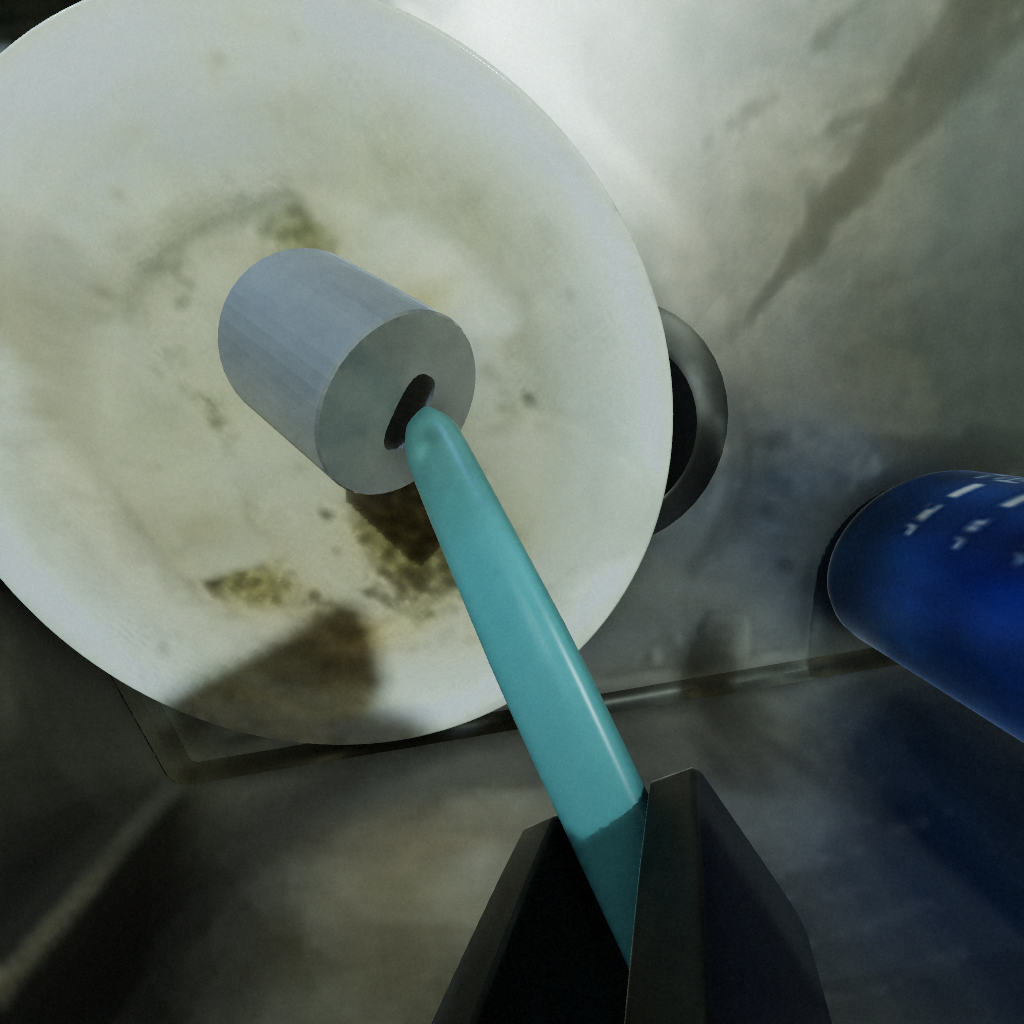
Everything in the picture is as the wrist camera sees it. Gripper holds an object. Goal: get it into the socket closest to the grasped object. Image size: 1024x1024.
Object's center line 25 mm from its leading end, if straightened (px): (498, 472)
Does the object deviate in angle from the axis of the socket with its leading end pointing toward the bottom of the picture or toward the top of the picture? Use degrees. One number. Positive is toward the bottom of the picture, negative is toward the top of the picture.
-23
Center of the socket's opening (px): (409, 414)
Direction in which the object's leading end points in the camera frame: [-0.43, -0.81, 0.40]
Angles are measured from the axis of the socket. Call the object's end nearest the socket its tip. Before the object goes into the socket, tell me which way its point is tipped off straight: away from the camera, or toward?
Away
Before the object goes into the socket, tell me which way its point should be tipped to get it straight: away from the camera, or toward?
Toward
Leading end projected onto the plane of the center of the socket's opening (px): (412, 411)
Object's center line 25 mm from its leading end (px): (458, 501)
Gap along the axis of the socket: 2 mm
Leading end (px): (418, 416)
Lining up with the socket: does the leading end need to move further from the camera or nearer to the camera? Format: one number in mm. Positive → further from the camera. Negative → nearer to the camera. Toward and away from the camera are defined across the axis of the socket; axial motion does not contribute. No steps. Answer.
0
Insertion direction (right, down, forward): [-0.76, -0.56, 0.32]
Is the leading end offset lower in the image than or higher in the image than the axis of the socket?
Higher
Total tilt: 24°
